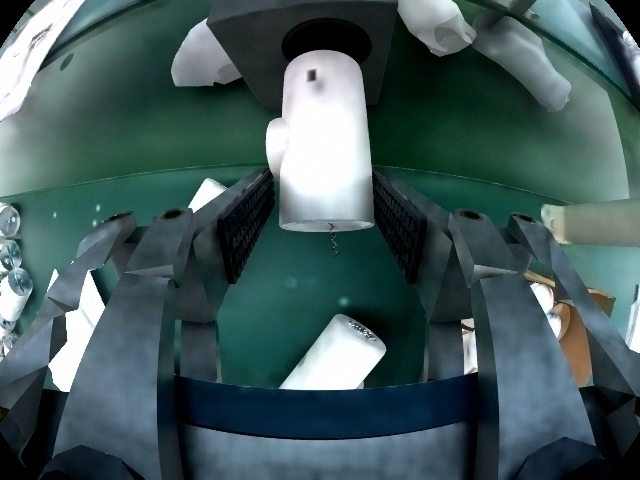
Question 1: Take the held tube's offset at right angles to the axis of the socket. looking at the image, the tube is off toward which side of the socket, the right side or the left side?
the left side
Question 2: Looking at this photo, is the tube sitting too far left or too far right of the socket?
It's sitting too far left.
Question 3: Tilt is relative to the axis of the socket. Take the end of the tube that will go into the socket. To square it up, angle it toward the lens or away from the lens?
Toward the lens
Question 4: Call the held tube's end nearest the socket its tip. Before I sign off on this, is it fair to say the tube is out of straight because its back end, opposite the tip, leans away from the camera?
No
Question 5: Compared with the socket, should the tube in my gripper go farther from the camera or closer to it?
It should go closer to the camera.
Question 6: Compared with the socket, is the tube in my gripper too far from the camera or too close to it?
It's too far from the camera.
